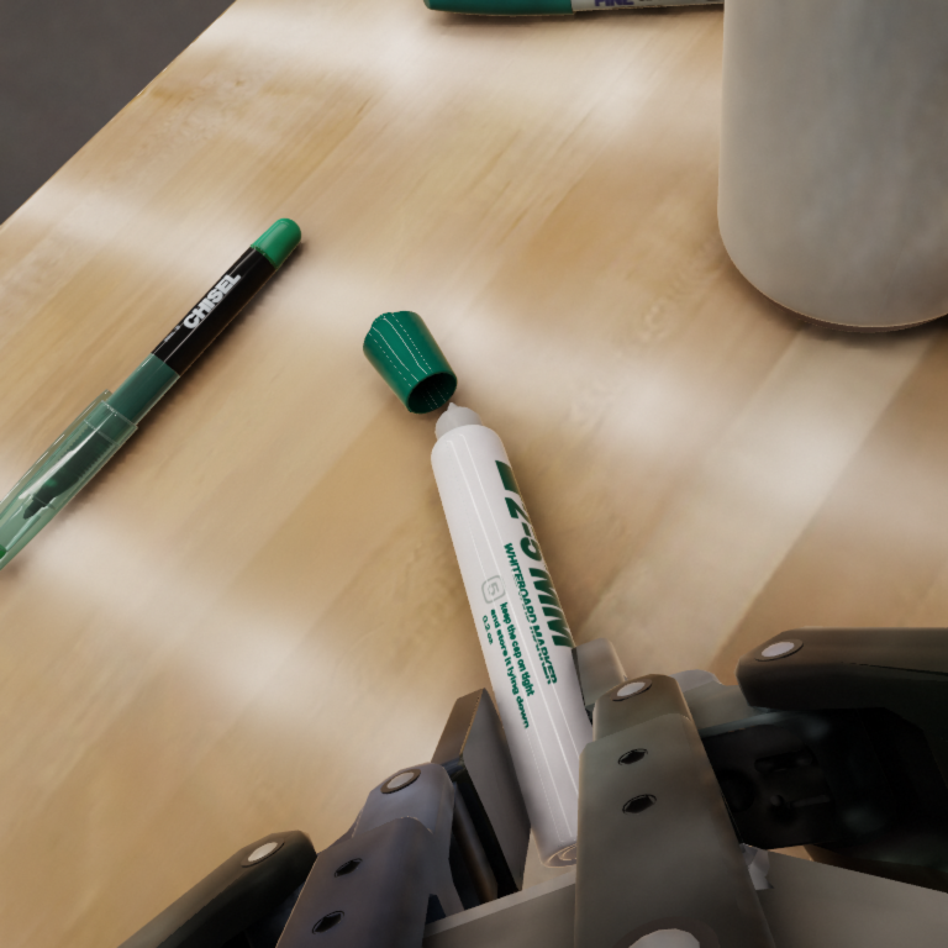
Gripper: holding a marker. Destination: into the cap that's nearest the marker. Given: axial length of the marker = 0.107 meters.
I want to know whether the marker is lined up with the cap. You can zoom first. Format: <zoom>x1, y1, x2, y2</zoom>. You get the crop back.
<zoom>370, 340, 610, 580</zoom>
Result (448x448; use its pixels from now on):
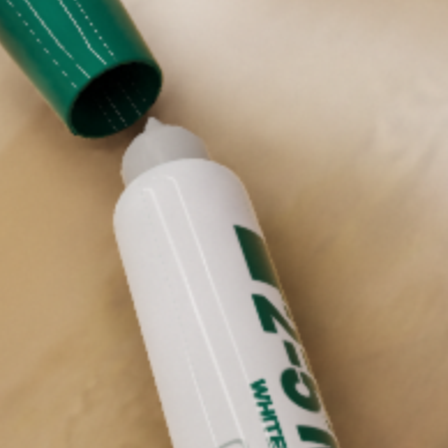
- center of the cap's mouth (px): [115, 100]
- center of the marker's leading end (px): [151, 120]
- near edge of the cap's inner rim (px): [98, 75]
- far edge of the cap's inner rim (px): [132, 122]
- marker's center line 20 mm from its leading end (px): [186, 229]
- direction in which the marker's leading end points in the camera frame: [-0.24, -0.75, 0.62]
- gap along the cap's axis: 5.1 mm
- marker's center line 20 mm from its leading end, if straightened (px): [227, 226]
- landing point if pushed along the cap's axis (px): [133, 94]

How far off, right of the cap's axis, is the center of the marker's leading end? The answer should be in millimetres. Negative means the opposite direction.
2.4

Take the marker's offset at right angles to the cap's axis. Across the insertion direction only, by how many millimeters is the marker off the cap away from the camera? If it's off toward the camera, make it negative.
+1.3 mm

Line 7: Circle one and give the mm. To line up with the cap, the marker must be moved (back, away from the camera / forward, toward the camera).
Forward, toward the camera, 1.3 mm

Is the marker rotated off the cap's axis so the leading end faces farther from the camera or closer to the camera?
farther

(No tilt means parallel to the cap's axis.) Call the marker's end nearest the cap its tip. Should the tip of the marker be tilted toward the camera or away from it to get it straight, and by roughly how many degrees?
Toward the camera, 12°

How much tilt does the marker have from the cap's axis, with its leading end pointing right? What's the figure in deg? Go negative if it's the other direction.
13

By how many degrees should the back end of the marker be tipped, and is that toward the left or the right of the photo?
13°, toward the right.
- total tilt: 17°
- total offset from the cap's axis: 2.7 mm
